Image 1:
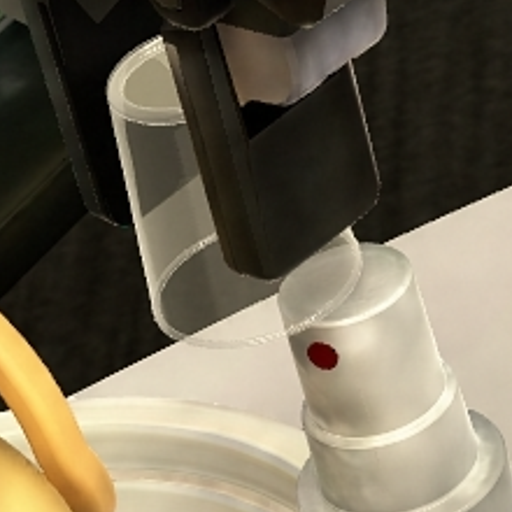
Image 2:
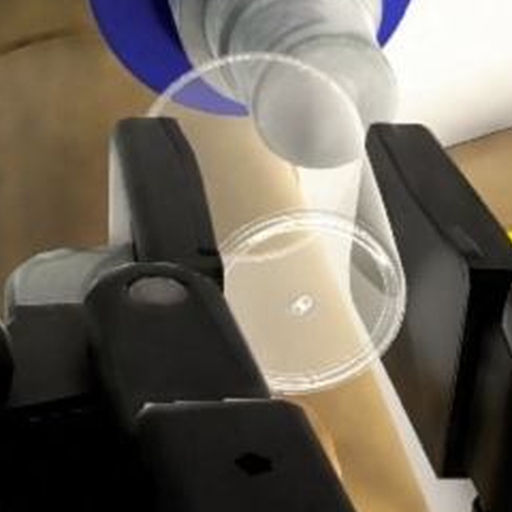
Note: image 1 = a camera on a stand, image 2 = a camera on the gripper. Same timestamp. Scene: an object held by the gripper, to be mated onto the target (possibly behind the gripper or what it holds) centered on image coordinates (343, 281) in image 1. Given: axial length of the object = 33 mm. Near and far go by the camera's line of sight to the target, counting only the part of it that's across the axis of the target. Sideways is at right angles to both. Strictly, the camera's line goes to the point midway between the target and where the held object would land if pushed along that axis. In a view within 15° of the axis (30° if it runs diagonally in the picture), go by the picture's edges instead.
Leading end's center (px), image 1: [257, 283]
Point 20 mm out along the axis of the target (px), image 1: [303, 152]
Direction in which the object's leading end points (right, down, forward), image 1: [0.29, 0.82, 0.49]
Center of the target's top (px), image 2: [326, 104]
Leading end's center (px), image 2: [249, 158]
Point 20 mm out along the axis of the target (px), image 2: [364, 181]
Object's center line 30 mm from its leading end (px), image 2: [296, 290]
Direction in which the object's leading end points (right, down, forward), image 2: [-0.05, -0.40, 0.92]
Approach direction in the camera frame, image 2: [-0.05, -0.40, 0.92]
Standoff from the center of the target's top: 1 mm
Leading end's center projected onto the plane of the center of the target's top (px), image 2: [247, 153]
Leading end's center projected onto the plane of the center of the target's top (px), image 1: [260, 292]

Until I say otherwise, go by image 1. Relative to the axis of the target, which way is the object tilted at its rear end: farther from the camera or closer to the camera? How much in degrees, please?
0°

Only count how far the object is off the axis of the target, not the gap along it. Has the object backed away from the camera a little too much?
Yes

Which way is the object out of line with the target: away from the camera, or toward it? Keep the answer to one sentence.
It is out of line away from the camera.

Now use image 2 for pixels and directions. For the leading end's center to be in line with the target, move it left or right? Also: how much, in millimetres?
Right, 11 mm

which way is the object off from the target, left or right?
left
